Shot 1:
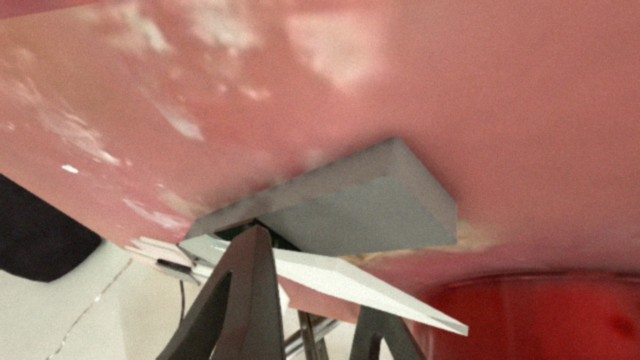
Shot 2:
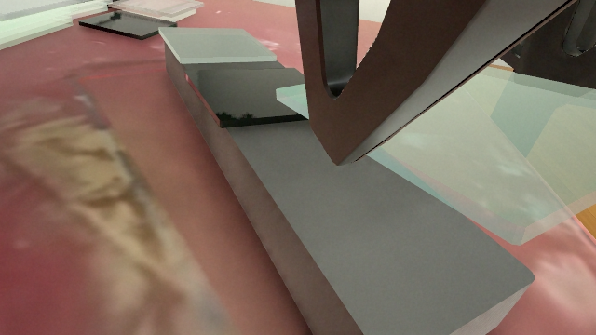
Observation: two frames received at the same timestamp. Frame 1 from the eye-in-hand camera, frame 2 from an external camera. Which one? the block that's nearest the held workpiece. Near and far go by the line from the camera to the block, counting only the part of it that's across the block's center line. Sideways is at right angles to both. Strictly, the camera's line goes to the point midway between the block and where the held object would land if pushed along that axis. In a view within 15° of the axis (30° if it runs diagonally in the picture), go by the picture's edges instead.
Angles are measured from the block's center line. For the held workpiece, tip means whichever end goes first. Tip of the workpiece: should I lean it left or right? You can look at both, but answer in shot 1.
Left.

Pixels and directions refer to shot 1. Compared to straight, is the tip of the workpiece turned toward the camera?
Yes

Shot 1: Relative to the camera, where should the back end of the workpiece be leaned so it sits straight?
Toward the camera

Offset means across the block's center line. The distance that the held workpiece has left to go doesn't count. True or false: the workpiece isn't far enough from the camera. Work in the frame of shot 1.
True

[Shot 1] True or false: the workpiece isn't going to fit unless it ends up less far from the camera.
False
